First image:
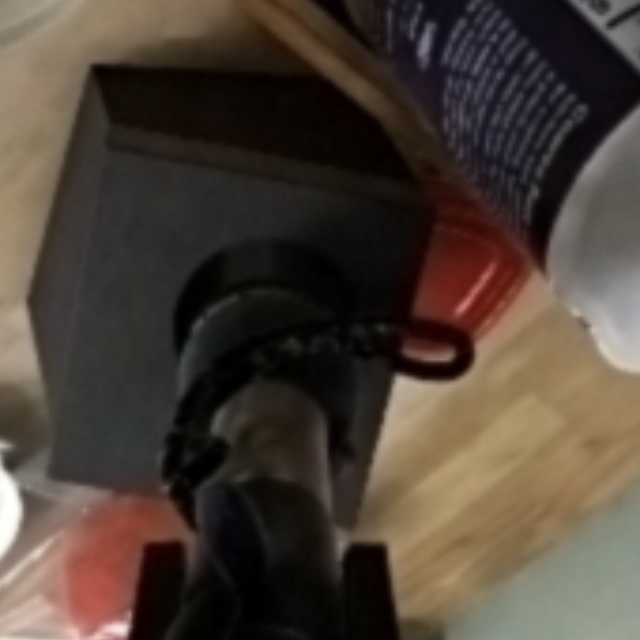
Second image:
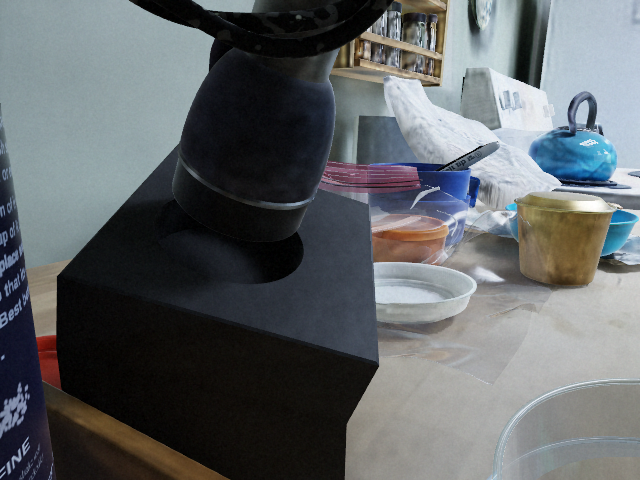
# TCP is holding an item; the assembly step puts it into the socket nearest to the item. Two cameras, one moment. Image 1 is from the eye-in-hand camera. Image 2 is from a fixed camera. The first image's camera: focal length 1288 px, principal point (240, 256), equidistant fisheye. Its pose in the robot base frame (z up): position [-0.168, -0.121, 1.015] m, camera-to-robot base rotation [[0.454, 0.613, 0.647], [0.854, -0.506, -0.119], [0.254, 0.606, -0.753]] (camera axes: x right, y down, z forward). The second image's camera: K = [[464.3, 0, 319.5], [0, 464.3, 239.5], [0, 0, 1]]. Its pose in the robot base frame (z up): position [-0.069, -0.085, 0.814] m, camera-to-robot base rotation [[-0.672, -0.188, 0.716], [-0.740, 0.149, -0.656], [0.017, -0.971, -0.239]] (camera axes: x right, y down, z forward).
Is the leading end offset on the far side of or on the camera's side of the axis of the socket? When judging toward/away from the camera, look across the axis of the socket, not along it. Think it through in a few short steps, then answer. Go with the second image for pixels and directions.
The second image: leading end at (238, 202), socket at (231, 233)
The first image: leading end at (271, 355), socket at (268, 329)
Let g be the gap along the axis, d the offset away from the second image's camera, and s the offset to the right in the second image
s ≈ -0.4 mm
In the second image it looks 10.3 mm out along the axis: 0.83 g + 0.56 d = 10.3
In the first image it looks 6.5 mm out along the axis: 0.35 g + 0.9 d - 0.25 s = 6.5
Solving: g = 10.3 mm, d = 3.1 mm
=> far side
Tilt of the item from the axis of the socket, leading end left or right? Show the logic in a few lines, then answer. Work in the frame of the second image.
Leading end at (238, 202)
50 mm back along its center line: (289, 49)
If it were straight, that would be at (277, 46)
The difference has a component of 12.0 px right
At about 3.78 px/mm, that's 12.0 / 3.78 = 3.2 mm
Its tail end leans asin(3.2 / 50) = 4° that way, so its leading end points left
=> left
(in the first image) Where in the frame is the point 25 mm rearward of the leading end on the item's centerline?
(270, 394)
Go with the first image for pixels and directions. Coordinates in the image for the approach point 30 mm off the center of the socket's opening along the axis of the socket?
(275, 373)
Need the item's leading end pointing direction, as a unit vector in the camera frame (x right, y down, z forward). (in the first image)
[0.03, -0.29, 0.96]
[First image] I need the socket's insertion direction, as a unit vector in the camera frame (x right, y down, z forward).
[-0.04, -0.29, 0.96]
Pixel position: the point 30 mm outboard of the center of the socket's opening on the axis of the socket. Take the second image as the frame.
(252, 152)
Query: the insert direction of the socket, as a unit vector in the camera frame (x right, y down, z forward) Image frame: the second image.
[-0.30, 0.80, 0.52]
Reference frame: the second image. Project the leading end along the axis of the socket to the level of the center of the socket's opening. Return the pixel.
(232, 228)
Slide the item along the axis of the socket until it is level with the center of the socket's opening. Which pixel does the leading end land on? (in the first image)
(268, 341)
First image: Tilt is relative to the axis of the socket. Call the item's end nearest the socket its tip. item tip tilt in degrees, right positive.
4
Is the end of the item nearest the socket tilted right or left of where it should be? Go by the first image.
right
